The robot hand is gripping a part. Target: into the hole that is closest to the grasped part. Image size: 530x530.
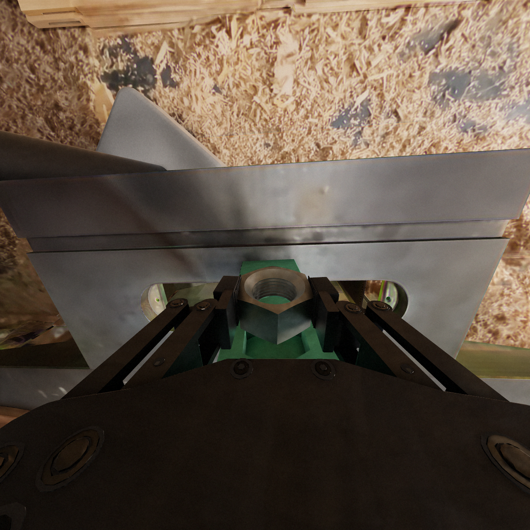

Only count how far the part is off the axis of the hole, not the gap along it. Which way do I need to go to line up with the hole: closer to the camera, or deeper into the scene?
Deeper into the scene.
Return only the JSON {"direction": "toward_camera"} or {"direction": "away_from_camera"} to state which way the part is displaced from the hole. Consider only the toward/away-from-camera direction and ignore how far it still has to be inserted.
{"direction": "toward_camera"}
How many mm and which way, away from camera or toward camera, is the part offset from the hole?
8.8 mm toward the camera.
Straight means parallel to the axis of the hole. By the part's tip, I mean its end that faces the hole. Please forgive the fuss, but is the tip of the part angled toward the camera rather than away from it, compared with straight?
No
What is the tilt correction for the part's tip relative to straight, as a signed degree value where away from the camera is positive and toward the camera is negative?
-7°
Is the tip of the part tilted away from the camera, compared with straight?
Yes
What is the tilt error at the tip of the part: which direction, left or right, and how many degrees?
Left, 2°
